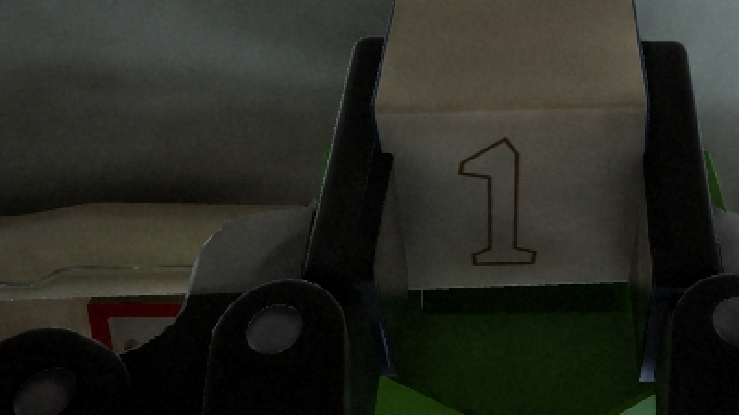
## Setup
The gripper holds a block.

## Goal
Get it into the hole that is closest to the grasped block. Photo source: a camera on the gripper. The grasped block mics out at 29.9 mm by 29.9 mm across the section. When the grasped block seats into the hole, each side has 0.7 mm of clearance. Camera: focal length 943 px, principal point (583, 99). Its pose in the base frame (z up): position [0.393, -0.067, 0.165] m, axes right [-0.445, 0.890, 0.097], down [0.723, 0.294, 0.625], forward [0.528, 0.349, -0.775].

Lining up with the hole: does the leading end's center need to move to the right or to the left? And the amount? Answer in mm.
right, 1.6 mm
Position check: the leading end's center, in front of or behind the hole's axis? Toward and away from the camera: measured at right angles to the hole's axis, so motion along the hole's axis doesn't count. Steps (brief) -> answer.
Leading end at (523, 203), hole at (531, 228)
Gap along the axis ≈ 9.6 mm
Pushed straight in, it lands at (517, 251)
Its miss has a component of 24.1 px toward the viewer
Scale that way ≈ 5.03 px/mm
Offset = 24.1 / 5.03 = 4.8 mm
So: in front
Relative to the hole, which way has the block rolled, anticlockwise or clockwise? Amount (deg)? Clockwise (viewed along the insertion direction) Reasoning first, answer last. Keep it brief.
Across its leading end, its midline runs from (413, 207) to (631, 200)
Matched to the hole, that would run from (413, 211) to (630, 195)
So it's rolled about 3° clockwise
So: clockwise, 3 degrees
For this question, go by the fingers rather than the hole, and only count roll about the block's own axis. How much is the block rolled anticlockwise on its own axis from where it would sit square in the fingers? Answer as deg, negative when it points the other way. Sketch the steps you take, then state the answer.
Across its leading end, its midline runs from (413, 207) to (631, 200)
Square in the fingers, that would run from (414, 206) to (631, 200)
So it's rolled about 0°
So: 0
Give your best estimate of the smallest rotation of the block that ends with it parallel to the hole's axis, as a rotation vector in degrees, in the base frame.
[0, 0, -7]
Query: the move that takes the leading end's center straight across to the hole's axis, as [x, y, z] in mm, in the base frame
[-0.7, 2.1, -4.5]
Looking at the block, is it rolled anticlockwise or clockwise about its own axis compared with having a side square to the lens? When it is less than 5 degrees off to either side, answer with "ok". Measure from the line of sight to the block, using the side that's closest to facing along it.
ok
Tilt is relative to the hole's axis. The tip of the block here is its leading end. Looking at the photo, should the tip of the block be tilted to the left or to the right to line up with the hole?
To the left.
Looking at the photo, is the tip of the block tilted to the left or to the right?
To the right.
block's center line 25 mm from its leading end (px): (514, 58)
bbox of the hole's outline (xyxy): [420, 155, 650, 313]
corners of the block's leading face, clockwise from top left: (423, 135), (623, 129), (641, 284), (402, 292)
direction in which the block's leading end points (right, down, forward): [0.00, 0.78, 0.63]
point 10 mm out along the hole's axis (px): (537, 179)
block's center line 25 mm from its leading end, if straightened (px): (539, 57)
